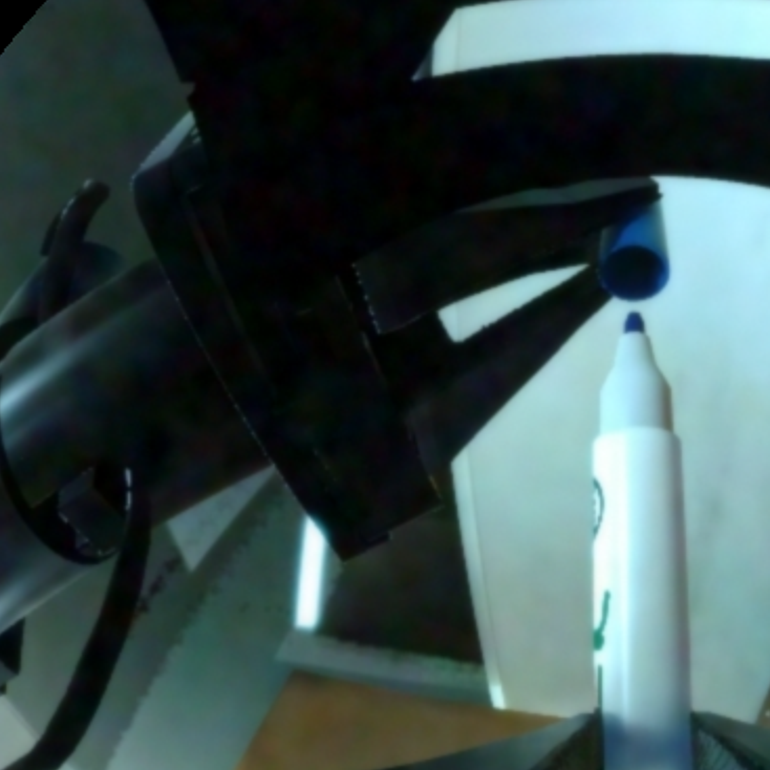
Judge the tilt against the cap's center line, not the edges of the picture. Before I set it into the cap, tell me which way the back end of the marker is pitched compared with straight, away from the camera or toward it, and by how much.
Away from the camera by 21.8°
